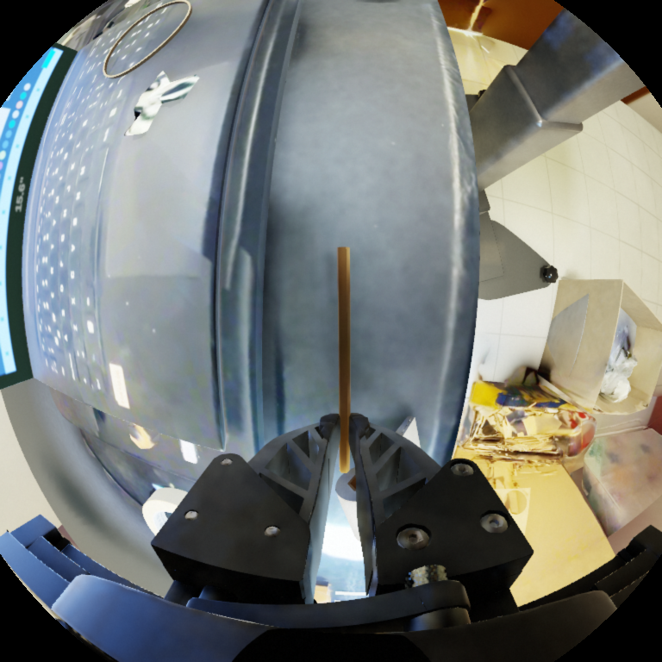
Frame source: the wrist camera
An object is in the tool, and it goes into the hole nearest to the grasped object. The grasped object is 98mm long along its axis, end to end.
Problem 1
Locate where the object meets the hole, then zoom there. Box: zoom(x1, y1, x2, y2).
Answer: zoom(300, 400, 410, 510)
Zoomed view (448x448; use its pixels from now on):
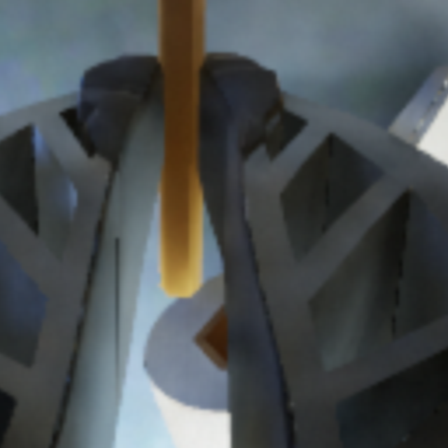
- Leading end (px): (180, 285)
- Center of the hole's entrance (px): (251, 332)
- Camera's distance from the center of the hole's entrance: 13.0 cm
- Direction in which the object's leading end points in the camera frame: [0.02, 0.98, 0.20]
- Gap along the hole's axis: 0.003 m
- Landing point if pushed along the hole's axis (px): (186, 302)
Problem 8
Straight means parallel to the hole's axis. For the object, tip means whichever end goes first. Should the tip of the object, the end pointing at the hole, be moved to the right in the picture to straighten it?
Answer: Yes
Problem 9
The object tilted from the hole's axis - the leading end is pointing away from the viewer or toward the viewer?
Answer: Away
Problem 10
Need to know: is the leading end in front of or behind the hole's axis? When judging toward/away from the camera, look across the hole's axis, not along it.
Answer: Behind
